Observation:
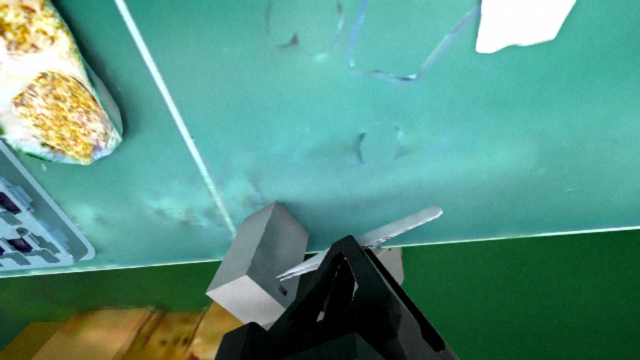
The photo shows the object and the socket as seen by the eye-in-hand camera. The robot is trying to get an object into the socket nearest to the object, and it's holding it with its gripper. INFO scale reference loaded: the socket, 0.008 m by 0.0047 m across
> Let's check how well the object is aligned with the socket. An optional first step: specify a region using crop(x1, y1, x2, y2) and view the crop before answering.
crop(260, 210, 360, 310)
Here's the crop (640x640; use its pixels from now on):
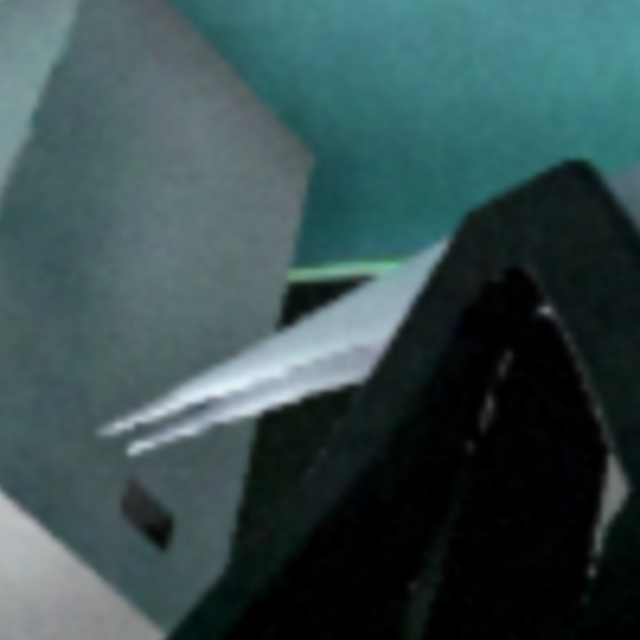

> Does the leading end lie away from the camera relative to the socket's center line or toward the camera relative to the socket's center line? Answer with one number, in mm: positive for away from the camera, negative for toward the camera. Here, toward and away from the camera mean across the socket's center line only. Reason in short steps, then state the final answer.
Leading end at (114, 442), socket at (147, 515)
Gap along the axis ≈ 3.0 mm
Pushed straight in, it lands at (94, 450)
Its miss has a component of 31.2 px toward the camera
Scale that way ≈ 6.03 px/mm
Offset = 31.2 / 6.03 = 5.2 mm
Final answer: -5.2

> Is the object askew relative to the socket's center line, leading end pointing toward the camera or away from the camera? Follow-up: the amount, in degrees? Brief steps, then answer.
If it were straight, the object would be seen about 51° from end-on
It's seen about 52° from end-on
Its tail end leans 52 - 51 = 1° away from the camera, so its leading end points toward the camera
Final answer: toward, 1°

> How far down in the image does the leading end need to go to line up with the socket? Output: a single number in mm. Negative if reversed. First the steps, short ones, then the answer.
Leading end at (114, 442), socket at (147, 515)
Gap along the axis ≈ 3.0 mm
Pushed straight in, it lands at (94, 450)
Its miss has a component of 79.9 px up in the image
Scale that way ≈ 9.67 px/mm
Offset = 79.9 / 9.67 = 8.3 mm
Final answer: 8.3

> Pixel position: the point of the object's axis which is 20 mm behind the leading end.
(261, 378)

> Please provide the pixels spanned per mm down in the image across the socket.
9.7

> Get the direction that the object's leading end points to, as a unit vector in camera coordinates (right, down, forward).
[-0.81, 0.46, 0.37]

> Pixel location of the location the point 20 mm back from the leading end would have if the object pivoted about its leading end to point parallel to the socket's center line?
(260, 381)

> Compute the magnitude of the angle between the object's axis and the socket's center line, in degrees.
1°
